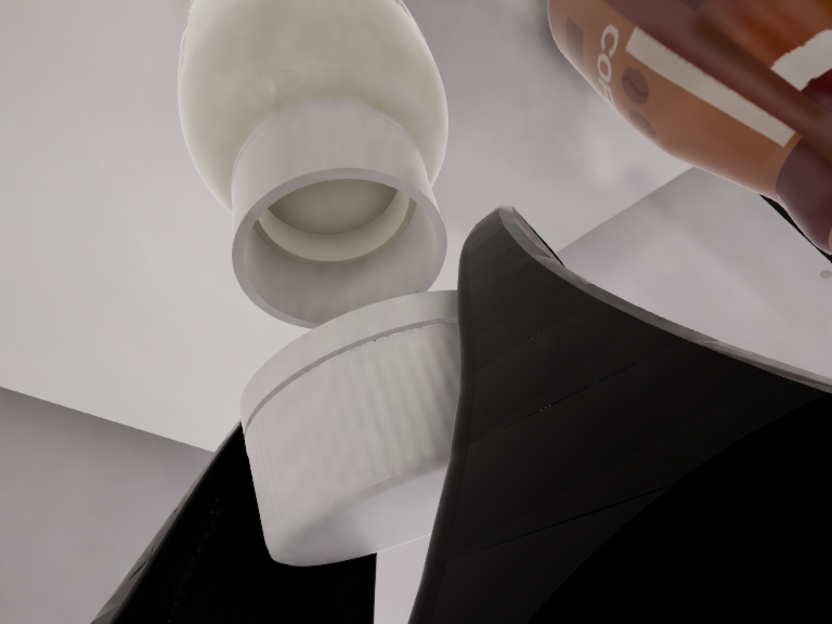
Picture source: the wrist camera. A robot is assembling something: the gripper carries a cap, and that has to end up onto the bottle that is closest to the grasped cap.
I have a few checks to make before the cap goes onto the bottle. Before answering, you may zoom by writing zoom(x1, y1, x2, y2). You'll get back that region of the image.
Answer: zoom(170, 144, 650, 624)
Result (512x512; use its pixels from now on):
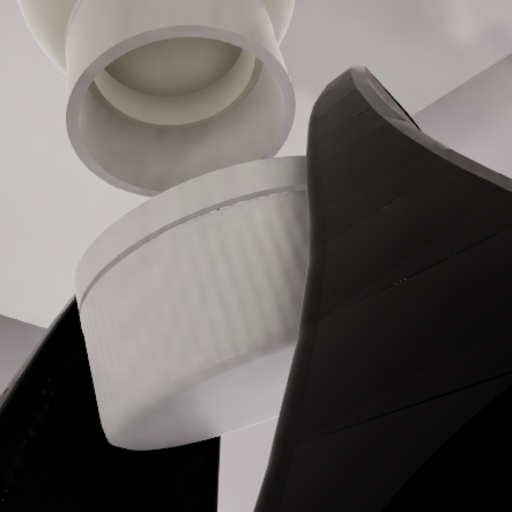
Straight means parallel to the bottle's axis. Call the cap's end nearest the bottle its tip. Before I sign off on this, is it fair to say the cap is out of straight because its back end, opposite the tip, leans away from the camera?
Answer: Yes
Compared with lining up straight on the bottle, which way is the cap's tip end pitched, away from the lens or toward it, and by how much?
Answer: Toward the lens, 9°
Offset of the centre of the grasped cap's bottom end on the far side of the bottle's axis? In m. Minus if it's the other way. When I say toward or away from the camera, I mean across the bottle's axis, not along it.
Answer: 0.0030
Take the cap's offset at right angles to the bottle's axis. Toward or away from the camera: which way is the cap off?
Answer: Away from the camera
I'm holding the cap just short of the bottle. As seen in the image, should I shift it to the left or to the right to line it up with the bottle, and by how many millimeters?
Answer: To the left, 3.3 mm
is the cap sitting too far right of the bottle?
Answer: yes
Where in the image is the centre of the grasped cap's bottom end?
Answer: (234, 252)
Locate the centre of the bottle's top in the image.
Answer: (185, 124)
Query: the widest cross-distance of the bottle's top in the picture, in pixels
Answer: 231
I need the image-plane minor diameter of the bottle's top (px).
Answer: 172
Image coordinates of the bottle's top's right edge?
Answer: (296, 104)
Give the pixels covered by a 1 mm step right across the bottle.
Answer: 6.9
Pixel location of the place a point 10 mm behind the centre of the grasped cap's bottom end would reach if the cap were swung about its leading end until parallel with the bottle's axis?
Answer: (249, 323)
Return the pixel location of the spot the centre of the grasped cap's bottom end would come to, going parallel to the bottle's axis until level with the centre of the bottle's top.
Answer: (210, 135)
